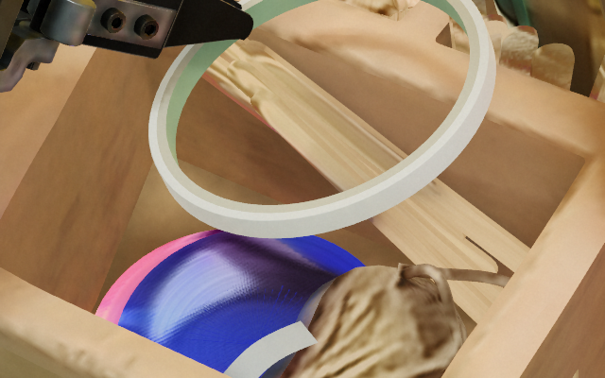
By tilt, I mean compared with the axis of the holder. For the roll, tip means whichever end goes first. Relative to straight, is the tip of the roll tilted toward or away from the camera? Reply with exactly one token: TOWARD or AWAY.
TOWARD
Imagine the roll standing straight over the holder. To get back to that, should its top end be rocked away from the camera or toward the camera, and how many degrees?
Toward the camera, 9 degrees.
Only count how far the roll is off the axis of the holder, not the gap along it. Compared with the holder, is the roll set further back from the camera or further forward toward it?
Further back
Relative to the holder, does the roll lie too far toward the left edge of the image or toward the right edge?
It lies too far toward the right edge.
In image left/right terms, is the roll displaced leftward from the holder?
No
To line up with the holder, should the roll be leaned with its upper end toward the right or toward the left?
Its upper end should be leaned toward the right.
